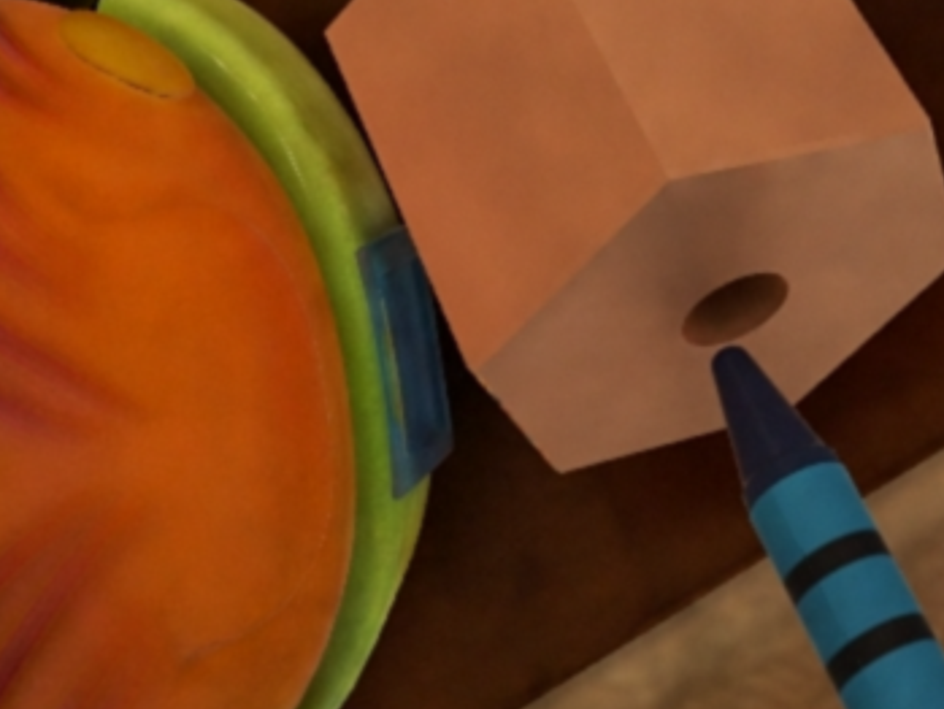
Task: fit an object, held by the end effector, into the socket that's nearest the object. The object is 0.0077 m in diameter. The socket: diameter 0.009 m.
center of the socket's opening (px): [735, 310]
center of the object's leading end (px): [724, 351]
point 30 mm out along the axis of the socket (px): [925, 665]
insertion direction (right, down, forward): [-0.43, -0.72, 0.55]
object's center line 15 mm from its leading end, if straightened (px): [813, 522]
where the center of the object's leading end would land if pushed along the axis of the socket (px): [710, 325]
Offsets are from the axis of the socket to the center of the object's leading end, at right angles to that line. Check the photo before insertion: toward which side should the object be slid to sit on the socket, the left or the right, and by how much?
The right, 2.2 mm
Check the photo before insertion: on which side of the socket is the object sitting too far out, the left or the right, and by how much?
The left, 2.2 mm
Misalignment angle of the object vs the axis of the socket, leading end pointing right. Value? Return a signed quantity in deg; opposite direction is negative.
0.3
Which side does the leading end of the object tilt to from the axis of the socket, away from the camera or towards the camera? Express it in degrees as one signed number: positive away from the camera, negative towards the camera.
-1.0
